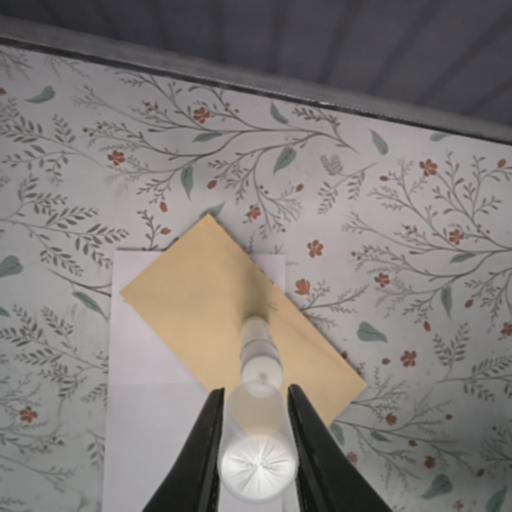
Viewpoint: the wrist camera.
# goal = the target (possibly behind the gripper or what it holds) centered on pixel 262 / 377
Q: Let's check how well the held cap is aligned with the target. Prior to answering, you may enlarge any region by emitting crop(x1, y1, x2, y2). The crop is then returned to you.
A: crop(170, 330, 350, 510)
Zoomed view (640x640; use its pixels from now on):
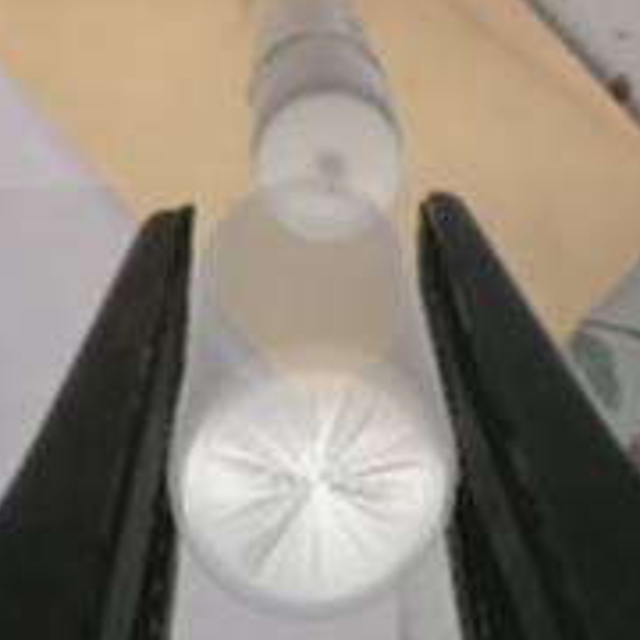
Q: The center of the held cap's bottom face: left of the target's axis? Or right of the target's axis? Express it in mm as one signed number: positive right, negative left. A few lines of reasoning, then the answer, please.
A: Leading end at [303, 284], target at [329, 169]
Gap along the axis ≈ 23.8 mm
Pushed straight on, it lands at [296, 183]
Its miss has a component of 34.7 px left
Scale that way ≈ 6.86 px/mm
Offset = 34.7 / 6.86 = 5.1 mm
So: -5.1
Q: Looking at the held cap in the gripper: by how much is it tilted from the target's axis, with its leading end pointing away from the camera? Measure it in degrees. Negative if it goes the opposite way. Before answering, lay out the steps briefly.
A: Leading end at [303, 284]
20 mm back along its center line: [311, 432]
If it were straight, that would be at [312, 419]
The difference has a component of 12.6 px away from the camera
At about 11.23 px/mm, that's 12.6 / 11.23 = 1.1 mm
Its tail end leans asin(1.1 / 20) = 3° that way, so its leading end points toward the camera
So: -3
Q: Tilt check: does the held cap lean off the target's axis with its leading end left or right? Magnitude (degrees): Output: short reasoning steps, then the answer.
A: Leading end at [303, 284]
20 mm back along its center line: [311, 432]
If it were straight, that would be at [312, 419]
The difference has a component of 2.7 px left
At about 10.89 px/mm, that's 2.7 / 10.89 = 0.2 mm
Its tail end leans asin(0.2 / 20) = 1° that way, so its leading end points right
So: Right, 1 degree
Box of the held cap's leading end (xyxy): [191, 174, 413, 395]
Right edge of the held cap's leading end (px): [413, 269]
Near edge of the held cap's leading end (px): [290, 174]
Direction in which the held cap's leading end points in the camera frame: [-0.04, -0.01, 1.00]
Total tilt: 3 degrees
